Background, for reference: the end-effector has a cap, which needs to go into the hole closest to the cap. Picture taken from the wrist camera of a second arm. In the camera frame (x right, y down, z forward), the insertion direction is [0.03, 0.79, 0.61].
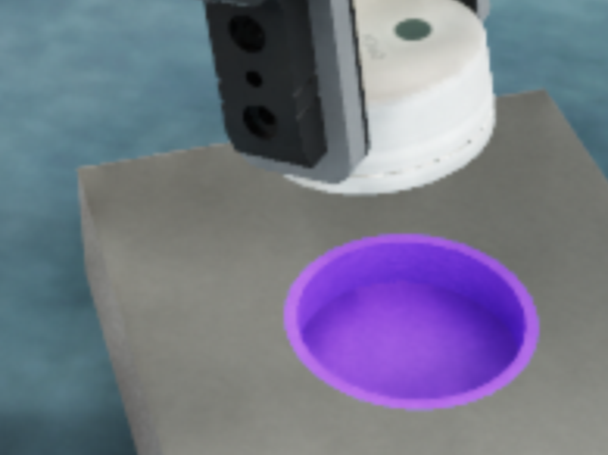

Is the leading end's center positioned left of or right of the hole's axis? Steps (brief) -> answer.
Leading end at [377, 128], hole at [410, 316]
Gap along the axis ≈ 43.0 mm
Pushed straight in, it lands at [369, 309]
Its miss has a component of 41.6 px left
Scale that way ≈ 5.35 px/mm
Offset = 41.6 / 5.35 = 7.8 mm
=> Left
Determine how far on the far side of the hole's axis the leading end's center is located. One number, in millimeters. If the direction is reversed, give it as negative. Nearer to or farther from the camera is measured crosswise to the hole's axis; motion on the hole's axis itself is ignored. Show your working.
Leading end at [377, 128], hole at [410, 316]
Gap along the axis ≈ 43.0 mm
Pushed straight in, it lands at [369, 309]
Its miss has a component of 4.9 px away from the camera
Scale that way ≈ 3.66 px/mm
Offset = 4.9 / 3.66 = 1.3 mm
=> 1.3
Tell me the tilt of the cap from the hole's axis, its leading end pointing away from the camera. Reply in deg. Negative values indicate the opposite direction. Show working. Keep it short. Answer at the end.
Leading end at [377, 128]
10 mm back along its center line: [370, 79]
If it were straight, that would be at [379, 82]
The difference has a component of 2.7 px away from the camera
At about 3.44 px/mm, that's 2.7 / 3.44 = 0.8 mm
Its tail end leans asin(0.8 / 10) = 5° that way, so its leading end points towards the camera
=> -5
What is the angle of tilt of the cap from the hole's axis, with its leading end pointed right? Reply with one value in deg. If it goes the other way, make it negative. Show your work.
Leading end at [377, 128]
10 mm back along its center line: [370, 79]
If it were straight, that would be at [379, 82]
The difference has a component of 8.5 px left
At about 5.88 px/mm, that's 8.5 / 5.88 = 1.4 mm
Its tail end leans asin(1.4 / 10) = 8° that way, so its leading end points right
=> 8
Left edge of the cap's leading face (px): [262, 136]
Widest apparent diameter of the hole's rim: 229 px
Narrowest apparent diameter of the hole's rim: 156 px
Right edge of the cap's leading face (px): [494, 120]
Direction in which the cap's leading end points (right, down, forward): [0.16, 0.84, 0.52]
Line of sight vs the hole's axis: 47°
